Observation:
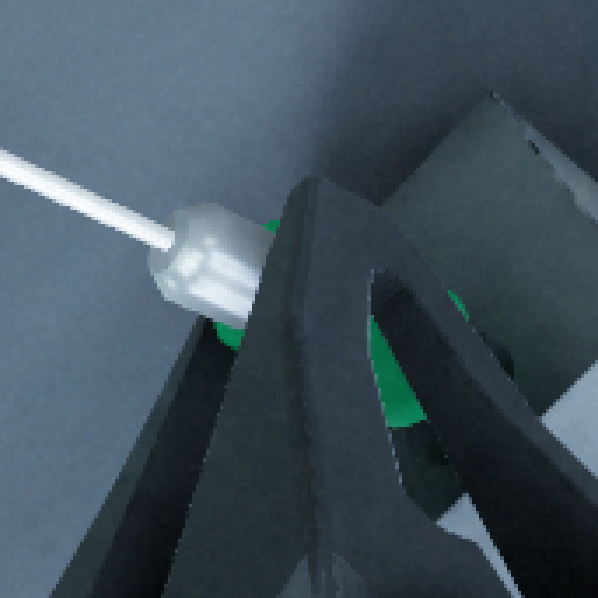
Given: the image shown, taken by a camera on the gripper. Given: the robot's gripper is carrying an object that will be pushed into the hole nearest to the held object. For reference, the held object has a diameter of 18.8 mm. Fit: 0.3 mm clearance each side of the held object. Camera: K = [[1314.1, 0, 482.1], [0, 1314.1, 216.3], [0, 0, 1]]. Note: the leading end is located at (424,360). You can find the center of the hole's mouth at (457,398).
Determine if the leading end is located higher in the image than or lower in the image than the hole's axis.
higher

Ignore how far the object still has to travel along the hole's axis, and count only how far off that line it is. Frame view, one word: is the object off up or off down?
up

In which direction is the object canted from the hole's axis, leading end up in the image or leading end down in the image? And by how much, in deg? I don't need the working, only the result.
up, 7.1°
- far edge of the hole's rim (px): (422,374)
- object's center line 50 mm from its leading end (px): (82,200)
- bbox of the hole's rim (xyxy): [404, 333, 513, 465]
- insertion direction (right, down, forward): [0.66, 0.52, 0.55]
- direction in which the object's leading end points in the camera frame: [0.71, 0.41, 0.58]
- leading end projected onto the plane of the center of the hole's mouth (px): (472,392)
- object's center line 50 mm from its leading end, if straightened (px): (108,148)
